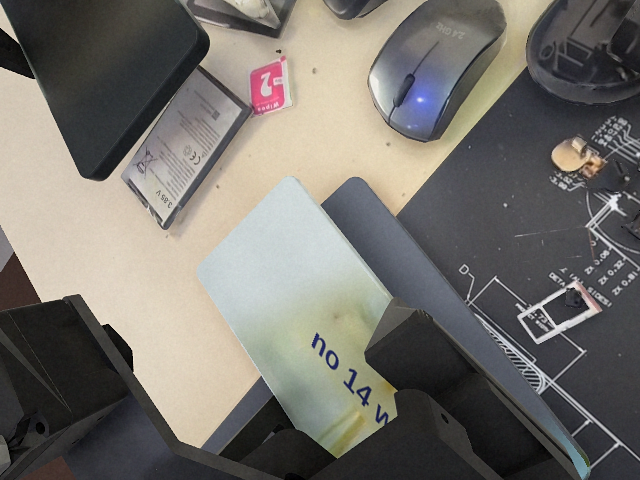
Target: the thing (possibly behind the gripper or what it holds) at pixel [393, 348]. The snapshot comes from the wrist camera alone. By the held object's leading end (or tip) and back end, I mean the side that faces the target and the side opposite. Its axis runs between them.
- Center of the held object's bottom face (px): x=345, y=361
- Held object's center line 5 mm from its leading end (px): x=341, y=363
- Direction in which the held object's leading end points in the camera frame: [0.40, 0.04, 0.91]
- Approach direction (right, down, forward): [0.46, 0.13, 0.88]
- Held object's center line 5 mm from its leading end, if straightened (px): x=341, y=362
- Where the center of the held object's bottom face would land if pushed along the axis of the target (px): x=360, y=357
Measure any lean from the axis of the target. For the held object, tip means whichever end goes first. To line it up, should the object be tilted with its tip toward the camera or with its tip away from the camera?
Tilt it 2° with its tip toward the camera.
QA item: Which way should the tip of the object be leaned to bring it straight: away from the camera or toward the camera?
The tip should be leaned 2° toward the camera.
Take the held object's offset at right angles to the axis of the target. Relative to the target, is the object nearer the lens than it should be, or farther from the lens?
Farther
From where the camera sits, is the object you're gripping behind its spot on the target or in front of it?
Behind
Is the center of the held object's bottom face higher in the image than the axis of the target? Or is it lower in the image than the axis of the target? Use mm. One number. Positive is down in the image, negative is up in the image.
0.3
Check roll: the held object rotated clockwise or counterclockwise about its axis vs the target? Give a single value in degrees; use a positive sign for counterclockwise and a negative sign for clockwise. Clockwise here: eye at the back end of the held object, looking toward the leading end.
0
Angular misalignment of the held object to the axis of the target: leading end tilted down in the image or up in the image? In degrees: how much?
Up, 6°
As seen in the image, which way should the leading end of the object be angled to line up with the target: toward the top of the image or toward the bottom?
bottom
